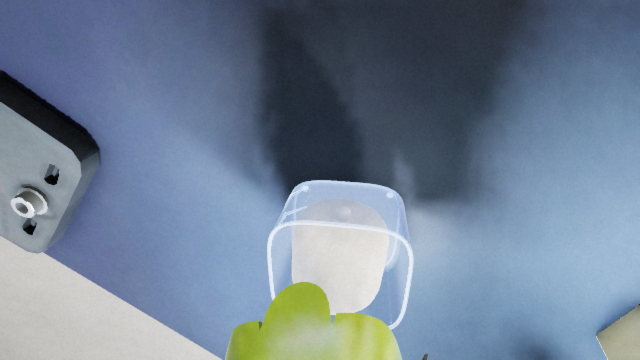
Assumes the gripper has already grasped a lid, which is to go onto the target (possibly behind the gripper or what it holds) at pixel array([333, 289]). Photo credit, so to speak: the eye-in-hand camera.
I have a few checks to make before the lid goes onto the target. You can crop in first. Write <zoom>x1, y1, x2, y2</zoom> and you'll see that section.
<zoom>200, 170, 390, 360</zoom>
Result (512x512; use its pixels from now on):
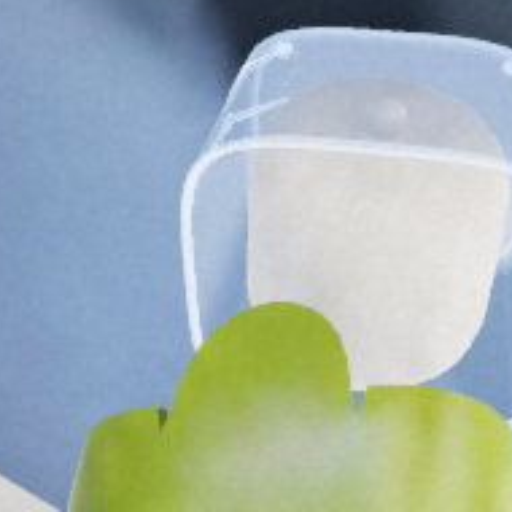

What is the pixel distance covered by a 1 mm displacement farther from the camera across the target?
6.1

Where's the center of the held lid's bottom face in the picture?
[337, 431]

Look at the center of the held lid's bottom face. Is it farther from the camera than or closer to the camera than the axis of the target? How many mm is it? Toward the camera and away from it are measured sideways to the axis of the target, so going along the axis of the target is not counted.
2.4 mm farther

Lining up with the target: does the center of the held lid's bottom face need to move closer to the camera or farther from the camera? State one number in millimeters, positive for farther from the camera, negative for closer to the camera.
-2.4

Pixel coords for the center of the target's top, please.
[359, 321]

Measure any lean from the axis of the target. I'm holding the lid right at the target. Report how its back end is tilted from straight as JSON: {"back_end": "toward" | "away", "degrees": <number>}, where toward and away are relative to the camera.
{"back_end": "away", "degrees": 8}

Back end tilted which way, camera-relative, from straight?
Away from the camera.

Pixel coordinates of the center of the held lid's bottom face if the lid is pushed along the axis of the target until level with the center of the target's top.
[352, 335]

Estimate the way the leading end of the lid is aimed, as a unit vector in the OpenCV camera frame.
[0.08, -0.61, 0.79]

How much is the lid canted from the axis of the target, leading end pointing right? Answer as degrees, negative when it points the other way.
-5

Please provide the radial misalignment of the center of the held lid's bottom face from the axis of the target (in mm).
2.5
